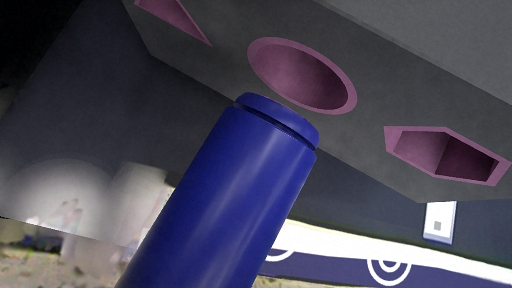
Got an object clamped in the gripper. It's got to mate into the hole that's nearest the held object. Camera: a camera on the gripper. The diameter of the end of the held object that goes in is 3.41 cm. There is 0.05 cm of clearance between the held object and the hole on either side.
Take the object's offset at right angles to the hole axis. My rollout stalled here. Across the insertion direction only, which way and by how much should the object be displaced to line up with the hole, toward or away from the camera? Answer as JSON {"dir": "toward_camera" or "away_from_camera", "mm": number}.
{"dir": "away_from_camera", "mm": 5.3}
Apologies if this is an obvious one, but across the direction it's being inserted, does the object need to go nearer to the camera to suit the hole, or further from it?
further
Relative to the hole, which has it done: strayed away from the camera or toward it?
toward
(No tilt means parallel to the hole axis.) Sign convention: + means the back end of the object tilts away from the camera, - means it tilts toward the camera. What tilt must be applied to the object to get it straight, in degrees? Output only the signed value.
-8
